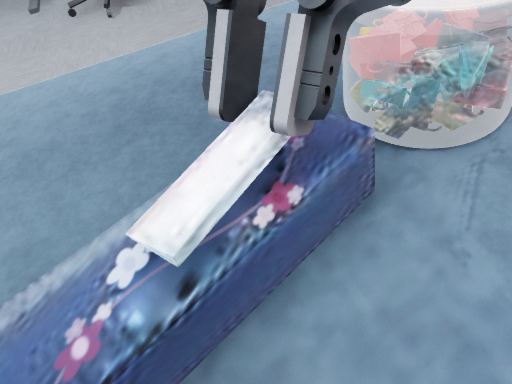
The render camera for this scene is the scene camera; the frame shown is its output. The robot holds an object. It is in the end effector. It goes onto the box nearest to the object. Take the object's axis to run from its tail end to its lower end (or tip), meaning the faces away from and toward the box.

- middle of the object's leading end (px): [230, 173]
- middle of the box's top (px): [198, 223]
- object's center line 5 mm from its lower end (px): [227, 162]
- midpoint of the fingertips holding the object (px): [263, 105]
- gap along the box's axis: 16.3 mm
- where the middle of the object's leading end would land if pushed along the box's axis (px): [239, 204]
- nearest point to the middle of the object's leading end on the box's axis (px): [186, 192]
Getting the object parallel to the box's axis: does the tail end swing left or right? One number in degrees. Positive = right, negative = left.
+1.0
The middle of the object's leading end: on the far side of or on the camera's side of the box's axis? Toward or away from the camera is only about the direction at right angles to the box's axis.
far side
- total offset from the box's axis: 16.9 mm
